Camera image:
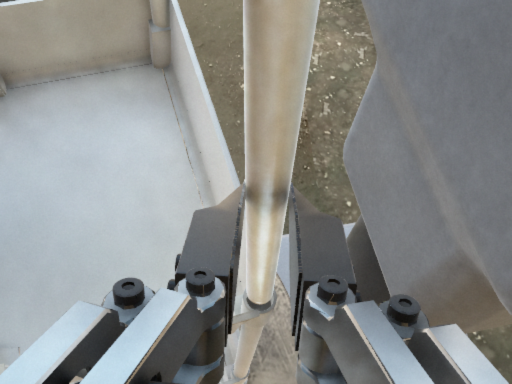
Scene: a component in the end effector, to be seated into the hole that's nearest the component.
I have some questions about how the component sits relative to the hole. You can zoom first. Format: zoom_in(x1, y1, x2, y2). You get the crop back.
zoom_in(200, 230, 300, 330)
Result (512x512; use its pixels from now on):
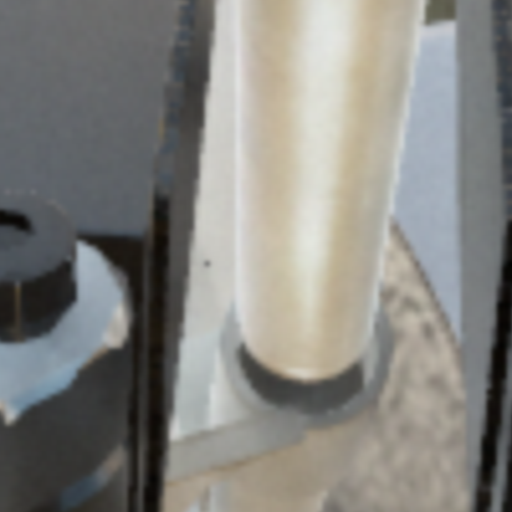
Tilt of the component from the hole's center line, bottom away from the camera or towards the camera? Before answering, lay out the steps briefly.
Bottom at (306, 314)
50 mm back along its center line: (318, 148)
If it were straight, that would be at (351, 140)
The difference has a component of 16.0 px towards the camera
At about 10.83 px/mm, that's 16.0 / 10.83 = 1.5 mm
Its upper end leans asin(1.5 / 50) = 2° that way, so its bottom points away from the camera
Answer: away
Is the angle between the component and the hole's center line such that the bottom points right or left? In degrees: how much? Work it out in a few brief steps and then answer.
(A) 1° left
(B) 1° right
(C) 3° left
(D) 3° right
Bottom at (306, 314)
50 mm back along its center line: (318, 148)
If it were straight, that would be at (351, 140)
The difference has a component of 29.5 px left
At about 11.58 px/mm, that's 29.5 / 11.58 = 2.5 mm
Its upper end leans asin(2.5 / 50) = 3° that way, so its bottom points right
Answer: D
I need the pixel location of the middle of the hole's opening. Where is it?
(307, 343)
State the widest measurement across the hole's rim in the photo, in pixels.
143 px
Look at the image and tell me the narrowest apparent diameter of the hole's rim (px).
137 px
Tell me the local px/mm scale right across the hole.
9.5
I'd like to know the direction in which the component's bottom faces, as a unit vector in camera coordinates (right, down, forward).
[-0.01, 0.47, 0.88]
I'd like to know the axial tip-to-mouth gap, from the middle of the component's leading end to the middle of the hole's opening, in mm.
3.2 mm
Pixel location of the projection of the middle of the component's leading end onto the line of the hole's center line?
(309, 334)
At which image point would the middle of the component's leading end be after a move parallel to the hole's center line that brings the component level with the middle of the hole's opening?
(304, 323)
